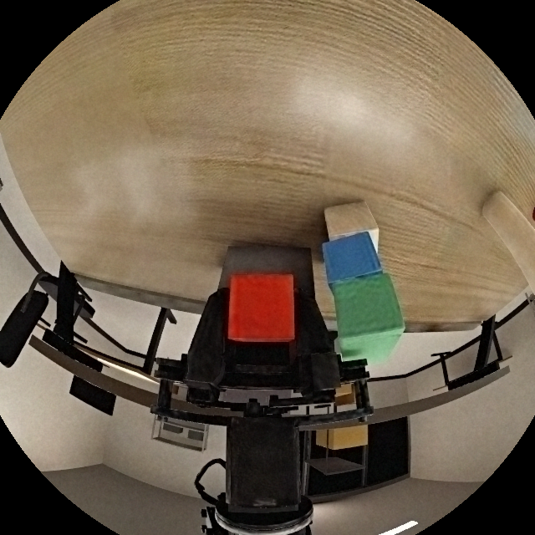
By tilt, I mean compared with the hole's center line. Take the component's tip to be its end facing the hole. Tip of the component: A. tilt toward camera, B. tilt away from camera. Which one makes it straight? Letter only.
A
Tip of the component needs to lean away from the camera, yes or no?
No
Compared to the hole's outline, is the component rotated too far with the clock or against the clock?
against
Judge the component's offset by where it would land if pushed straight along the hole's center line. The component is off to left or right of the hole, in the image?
Right
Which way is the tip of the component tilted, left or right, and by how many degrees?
Right, 2.7 degrees
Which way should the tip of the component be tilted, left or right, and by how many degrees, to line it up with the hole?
Left, 2.7 degrees
